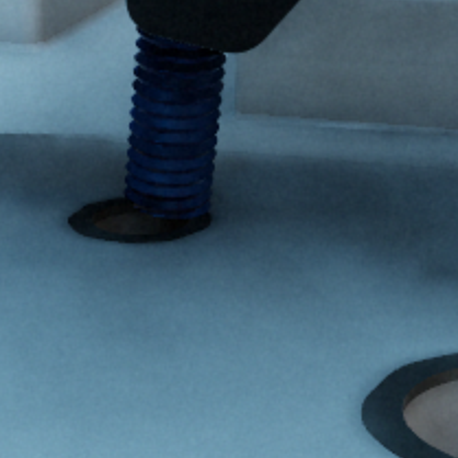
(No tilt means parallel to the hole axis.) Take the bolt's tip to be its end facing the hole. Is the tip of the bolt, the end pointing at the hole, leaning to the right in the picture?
No

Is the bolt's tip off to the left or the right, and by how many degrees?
The left, 5°

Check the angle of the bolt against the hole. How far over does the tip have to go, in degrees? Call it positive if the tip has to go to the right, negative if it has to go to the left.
+5°

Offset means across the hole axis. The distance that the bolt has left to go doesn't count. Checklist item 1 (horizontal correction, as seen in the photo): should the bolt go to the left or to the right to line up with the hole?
Left

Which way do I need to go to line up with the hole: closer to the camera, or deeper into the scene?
Closer to the camera.

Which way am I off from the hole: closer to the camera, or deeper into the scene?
Deeper into the scene.

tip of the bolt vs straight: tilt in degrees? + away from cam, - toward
+6°

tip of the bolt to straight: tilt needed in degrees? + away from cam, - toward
-6°
